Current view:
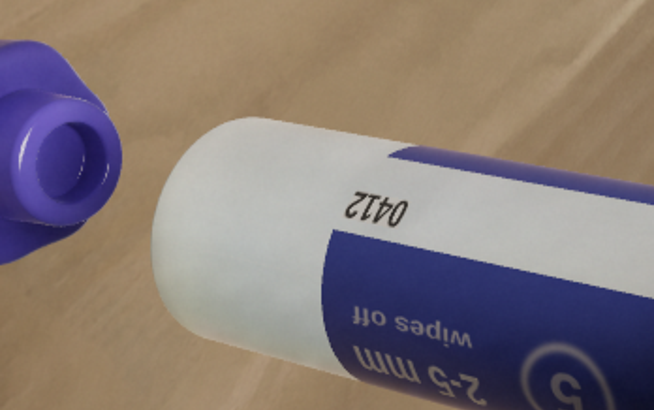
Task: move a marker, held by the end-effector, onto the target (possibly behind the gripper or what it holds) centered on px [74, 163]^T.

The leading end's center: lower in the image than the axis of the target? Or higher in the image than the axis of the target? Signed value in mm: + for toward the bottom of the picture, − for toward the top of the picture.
3

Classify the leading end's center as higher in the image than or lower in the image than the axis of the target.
lower

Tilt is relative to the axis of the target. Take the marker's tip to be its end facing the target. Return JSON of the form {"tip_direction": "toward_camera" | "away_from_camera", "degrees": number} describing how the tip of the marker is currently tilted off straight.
{"tip_direction": "away_from_camera", "degrees": 2}

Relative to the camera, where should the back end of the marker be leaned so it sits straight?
Away from the camera

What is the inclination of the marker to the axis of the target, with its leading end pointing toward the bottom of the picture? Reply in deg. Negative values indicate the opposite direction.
-2
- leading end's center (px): [241, 228]
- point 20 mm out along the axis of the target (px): [261, 195]
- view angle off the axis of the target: 41°
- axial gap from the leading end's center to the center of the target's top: 19 mm
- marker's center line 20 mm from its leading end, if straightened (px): [456, 268]
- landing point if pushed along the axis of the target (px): [66, 196]
